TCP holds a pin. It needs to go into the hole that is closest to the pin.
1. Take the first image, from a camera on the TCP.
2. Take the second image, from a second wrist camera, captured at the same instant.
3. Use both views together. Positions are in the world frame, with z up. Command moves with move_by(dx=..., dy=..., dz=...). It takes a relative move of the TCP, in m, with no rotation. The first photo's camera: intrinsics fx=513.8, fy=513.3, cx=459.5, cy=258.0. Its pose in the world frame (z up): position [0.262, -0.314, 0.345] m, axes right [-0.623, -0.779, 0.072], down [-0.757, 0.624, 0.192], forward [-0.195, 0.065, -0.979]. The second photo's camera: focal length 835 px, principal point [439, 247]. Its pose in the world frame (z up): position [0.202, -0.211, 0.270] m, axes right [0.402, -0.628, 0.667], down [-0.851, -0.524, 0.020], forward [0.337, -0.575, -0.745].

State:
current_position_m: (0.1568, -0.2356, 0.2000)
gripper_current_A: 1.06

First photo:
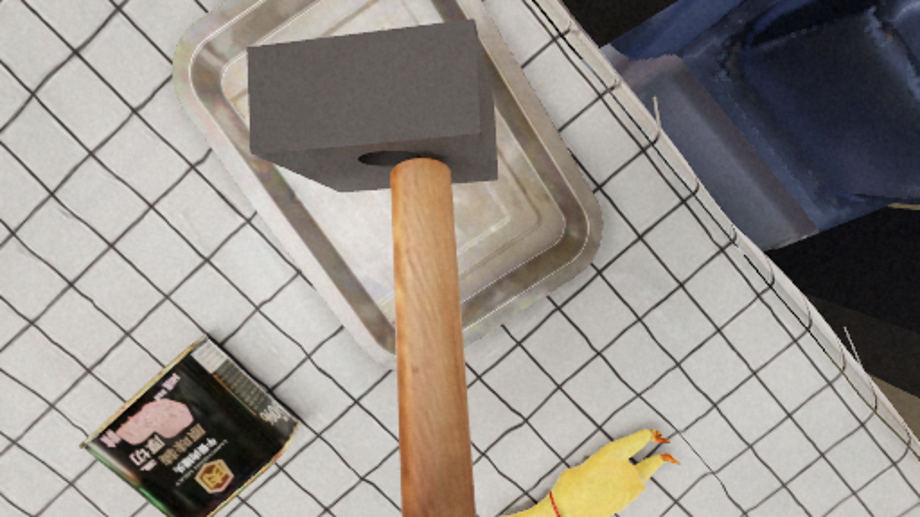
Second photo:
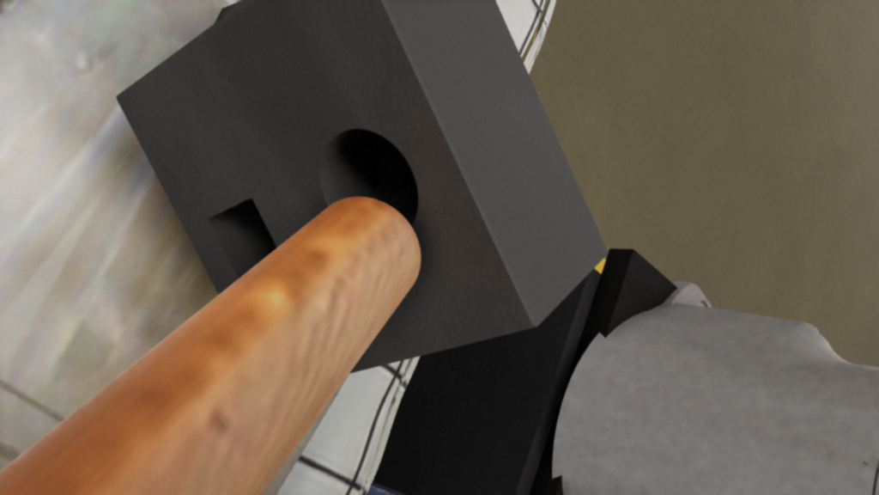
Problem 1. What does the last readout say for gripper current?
1.06 A
